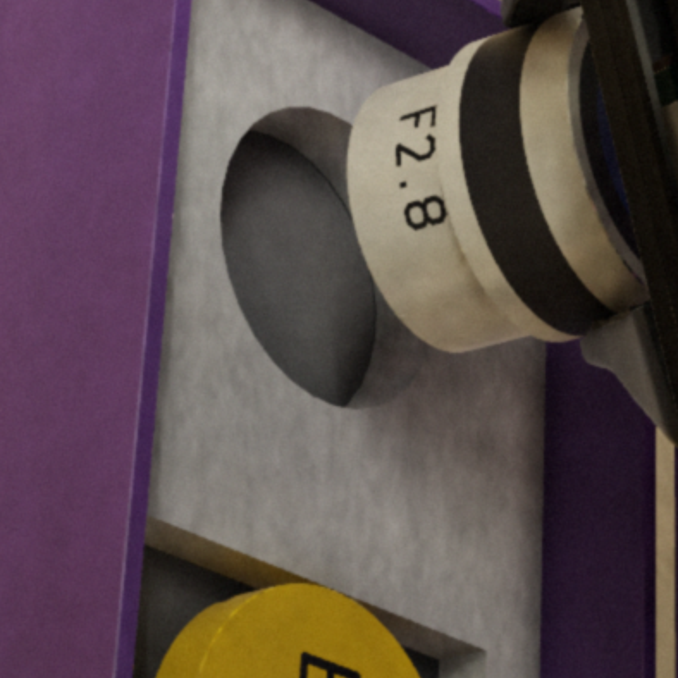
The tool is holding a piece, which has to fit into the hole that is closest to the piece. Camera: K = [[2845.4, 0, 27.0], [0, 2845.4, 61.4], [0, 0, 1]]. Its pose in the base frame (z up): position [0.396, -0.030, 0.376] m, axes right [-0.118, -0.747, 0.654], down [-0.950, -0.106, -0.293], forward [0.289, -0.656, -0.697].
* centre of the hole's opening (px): (331, 255)
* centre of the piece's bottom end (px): (427, 217)
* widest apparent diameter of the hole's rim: 311 px
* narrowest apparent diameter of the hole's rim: 199 px
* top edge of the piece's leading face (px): (385, 85)
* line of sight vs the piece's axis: 58.8 deg
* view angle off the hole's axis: 50.1 deg
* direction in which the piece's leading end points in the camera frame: [-0.74, 0.27, 0.61]
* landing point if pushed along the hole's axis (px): (315, 255)
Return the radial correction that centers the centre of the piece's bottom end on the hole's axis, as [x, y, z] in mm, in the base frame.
[0.3, -4.5, 0.0]
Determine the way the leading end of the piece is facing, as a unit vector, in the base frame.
[0.00, 0.12, -0.99]
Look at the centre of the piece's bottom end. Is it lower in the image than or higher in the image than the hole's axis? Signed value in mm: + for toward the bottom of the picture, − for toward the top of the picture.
-1
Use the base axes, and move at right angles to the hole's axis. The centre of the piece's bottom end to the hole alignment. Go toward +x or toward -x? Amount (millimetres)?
0 mm
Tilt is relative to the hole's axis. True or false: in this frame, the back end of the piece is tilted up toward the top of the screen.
False
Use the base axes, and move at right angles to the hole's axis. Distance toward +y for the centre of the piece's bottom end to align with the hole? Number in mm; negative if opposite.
-4
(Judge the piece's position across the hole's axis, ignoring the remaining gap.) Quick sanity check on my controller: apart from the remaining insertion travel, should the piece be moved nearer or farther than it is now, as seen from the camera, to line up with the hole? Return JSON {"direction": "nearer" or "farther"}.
{"direction": "farther"}
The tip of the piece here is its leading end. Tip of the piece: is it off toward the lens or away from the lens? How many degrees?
Toward the lens, 6.7°
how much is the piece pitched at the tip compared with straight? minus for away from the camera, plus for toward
+6.7°
